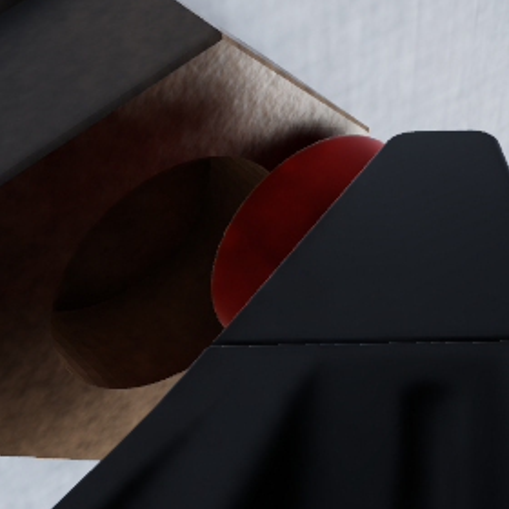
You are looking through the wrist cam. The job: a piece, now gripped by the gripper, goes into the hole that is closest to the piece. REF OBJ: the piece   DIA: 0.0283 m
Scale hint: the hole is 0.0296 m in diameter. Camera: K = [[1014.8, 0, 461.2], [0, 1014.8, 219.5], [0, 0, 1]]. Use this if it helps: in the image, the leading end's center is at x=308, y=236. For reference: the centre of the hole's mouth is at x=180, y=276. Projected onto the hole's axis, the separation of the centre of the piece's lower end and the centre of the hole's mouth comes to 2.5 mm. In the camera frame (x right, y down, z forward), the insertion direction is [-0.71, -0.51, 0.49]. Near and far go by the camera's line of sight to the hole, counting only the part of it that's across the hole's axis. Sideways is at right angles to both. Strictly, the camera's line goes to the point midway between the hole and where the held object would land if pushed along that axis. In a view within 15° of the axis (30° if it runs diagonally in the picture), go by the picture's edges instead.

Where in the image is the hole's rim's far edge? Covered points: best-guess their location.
x=244, y=322
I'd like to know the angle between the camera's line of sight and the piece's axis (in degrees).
55°
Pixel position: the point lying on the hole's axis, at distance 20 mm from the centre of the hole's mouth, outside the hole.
x=297, y=383
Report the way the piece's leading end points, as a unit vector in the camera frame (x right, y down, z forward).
[-0.71, -0.51, 0.49]
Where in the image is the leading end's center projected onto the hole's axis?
x=193, y=288
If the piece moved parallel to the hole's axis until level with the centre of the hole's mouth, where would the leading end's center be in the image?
x=295, y=226
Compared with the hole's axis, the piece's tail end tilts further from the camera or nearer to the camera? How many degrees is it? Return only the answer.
0°
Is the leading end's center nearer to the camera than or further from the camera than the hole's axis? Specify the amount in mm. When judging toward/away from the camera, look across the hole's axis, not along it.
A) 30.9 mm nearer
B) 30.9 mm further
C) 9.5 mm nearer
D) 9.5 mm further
D
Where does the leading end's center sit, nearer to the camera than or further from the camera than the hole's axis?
further
